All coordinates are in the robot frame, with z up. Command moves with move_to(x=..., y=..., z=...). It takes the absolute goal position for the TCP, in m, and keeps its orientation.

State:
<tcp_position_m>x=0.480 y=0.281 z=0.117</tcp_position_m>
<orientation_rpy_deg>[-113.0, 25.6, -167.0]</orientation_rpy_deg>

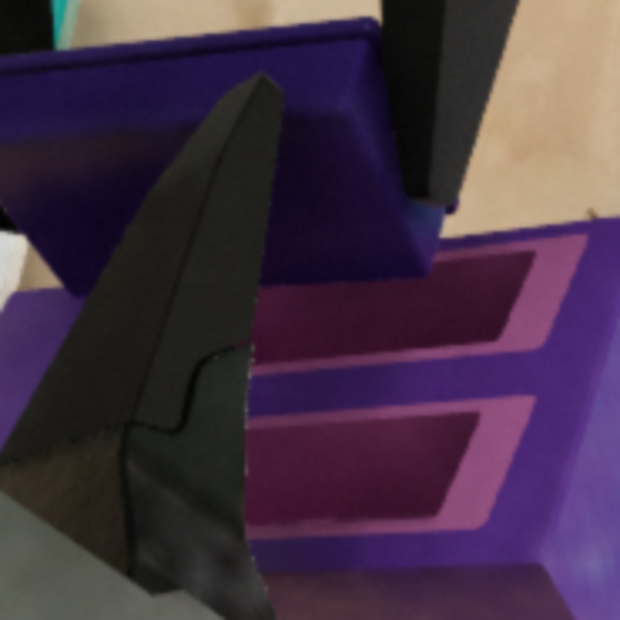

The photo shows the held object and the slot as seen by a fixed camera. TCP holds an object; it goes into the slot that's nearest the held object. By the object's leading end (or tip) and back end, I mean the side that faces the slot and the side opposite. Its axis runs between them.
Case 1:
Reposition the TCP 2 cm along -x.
move_to(x=0.460, y=0.281, z=0.117)
